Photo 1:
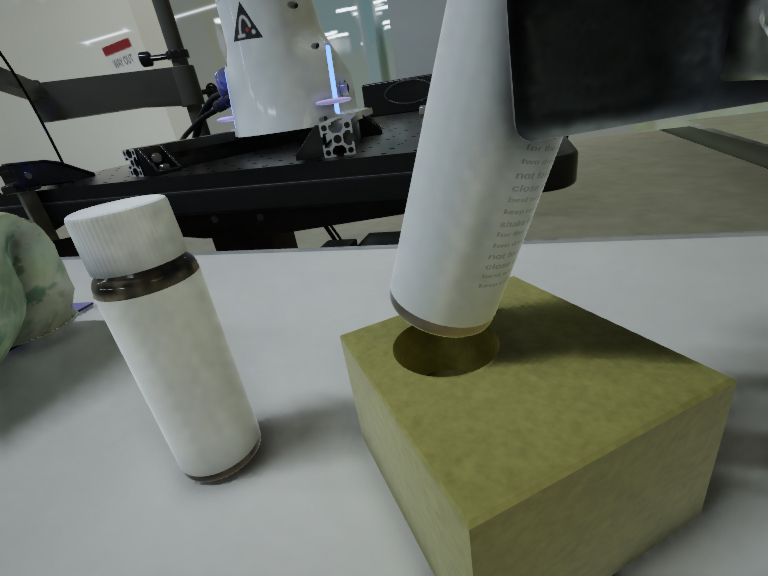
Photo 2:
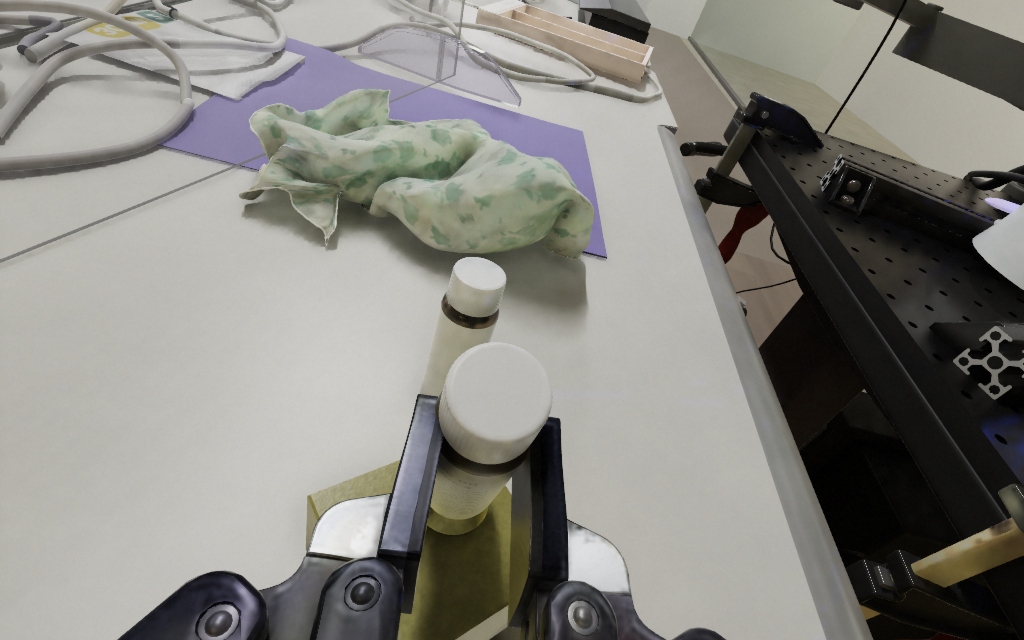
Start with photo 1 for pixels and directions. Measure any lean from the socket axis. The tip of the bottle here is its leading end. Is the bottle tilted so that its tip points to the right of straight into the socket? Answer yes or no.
no

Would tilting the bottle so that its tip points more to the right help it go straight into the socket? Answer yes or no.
yes

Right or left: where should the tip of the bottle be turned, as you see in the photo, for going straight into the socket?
right

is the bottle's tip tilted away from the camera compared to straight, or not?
yes
